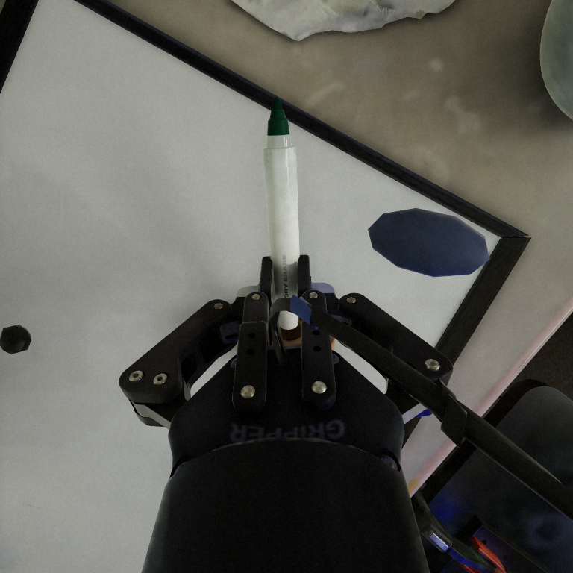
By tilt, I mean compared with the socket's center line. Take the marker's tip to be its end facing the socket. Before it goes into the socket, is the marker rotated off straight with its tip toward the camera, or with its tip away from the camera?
It's rotated with its tip toward the camera.

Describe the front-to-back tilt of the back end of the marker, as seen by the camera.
Leaning away from the camera

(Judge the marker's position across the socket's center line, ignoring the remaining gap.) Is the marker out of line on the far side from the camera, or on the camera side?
On the far side from the camera, 3.4 mm.

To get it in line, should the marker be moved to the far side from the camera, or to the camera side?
To the camera side, 3.4 mm.

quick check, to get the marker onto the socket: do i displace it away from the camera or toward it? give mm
toward the camera, 3.4 mm
